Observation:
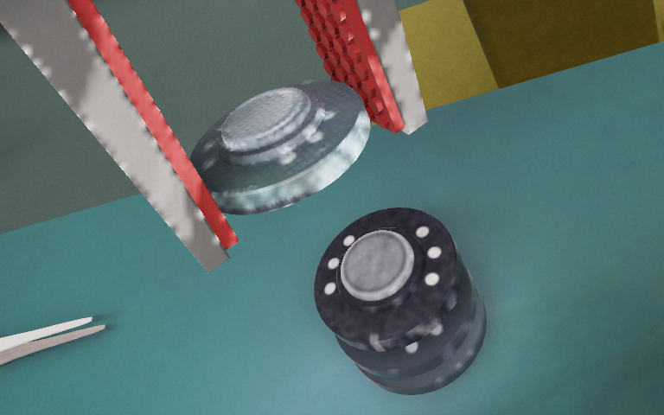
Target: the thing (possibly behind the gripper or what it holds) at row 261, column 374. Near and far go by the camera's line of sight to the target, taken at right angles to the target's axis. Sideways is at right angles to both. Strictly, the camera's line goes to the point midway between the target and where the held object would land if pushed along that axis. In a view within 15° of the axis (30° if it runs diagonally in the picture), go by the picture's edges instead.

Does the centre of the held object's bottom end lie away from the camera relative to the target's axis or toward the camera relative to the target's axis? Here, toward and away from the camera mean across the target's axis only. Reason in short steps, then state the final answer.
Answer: Leading end at x=283, y=153, target at x=374, y=261
Gap along the axis ≈ 39.4 mm
Pushed straight on, it lands at x=363, y=252
Its miss has a component of 13.9 px away from the camera
Scale that way ≈ 3.38 px/mm
Offset = 13.9 / 3.38 = 4.1 mm
=> away
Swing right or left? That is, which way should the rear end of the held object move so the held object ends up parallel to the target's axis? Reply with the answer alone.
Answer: left
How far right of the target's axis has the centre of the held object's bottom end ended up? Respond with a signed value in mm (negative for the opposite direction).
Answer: -0.7
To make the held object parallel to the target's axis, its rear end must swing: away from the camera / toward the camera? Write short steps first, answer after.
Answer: Leading end at x=283, y=153
10 mm back along its center line: x=262, y=111
If it were straight, that would be at x=257, y=121
The difference has a component of 6.1 px away from the camera
At about 3.33 px/mm, that's 6.1 / 3.33 = 1.8 mm
Its rear end leans asin(1.8 / 10) = 10° that way, so its leading end points toward the camera
=> toward
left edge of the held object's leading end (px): x=201, y=199
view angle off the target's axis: 38°
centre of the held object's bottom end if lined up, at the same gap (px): x=294, y=162
